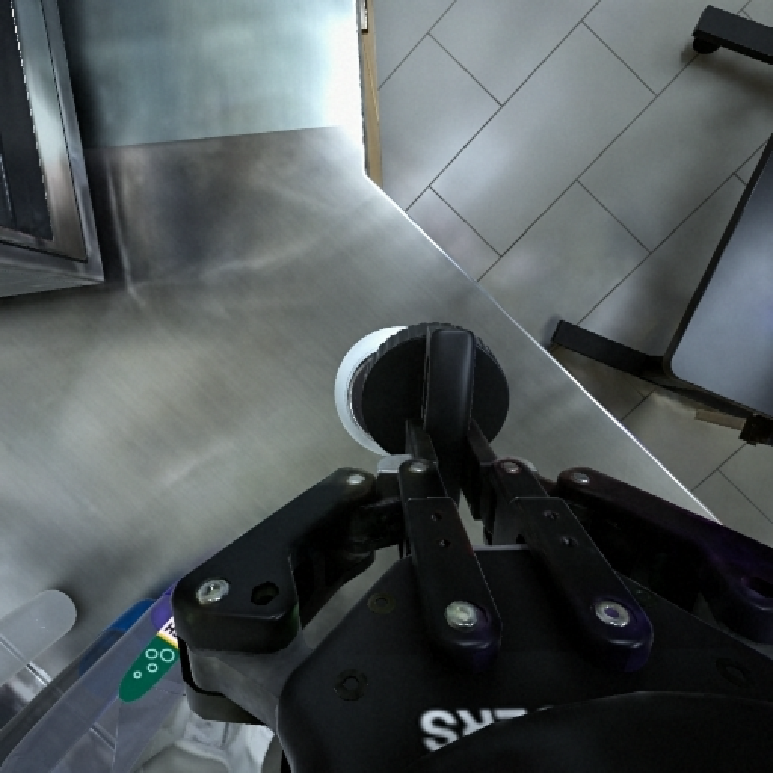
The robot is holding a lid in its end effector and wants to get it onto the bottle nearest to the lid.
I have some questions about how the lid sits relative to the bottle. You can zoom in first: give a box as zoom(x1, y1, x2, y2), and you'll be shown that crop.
zoom(280, 240, 550, 510)
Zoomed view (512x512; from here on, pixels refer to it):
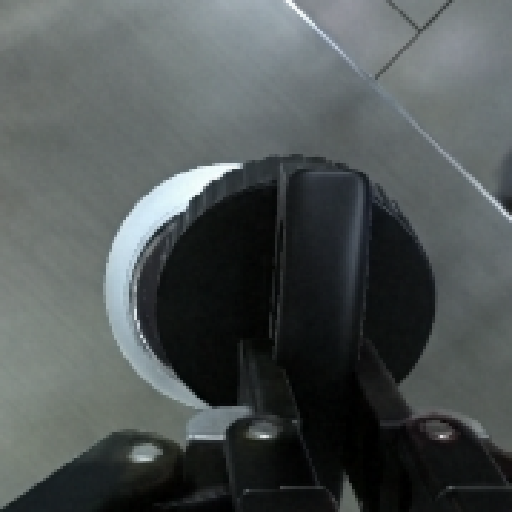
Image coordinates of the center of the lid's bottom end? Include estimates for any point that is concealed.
[288, 279]
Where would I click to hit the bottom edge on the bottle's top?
[222, 395]
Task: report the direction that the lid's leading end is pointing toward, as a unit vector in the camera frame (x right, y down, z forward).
[0.02, -0.40, 0.91]
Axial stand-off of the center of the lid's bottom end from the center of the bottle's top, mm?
Unclear when looking along the axis: probably 33 to 60 mm. A side view would help.
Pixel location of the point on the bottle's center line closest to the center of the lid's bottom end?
[214, 321]
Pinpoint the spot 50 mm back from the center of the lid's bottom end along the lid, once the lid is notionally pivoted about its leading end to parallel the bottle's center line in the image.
[295, 303]
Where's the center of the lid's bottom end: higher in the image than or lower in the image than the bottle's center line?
higher
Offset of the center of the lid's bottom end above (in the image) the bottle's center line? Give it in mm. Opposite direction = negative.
11.3
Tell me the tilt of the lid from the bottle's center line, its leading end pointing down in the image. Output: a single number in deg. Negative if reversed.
-18
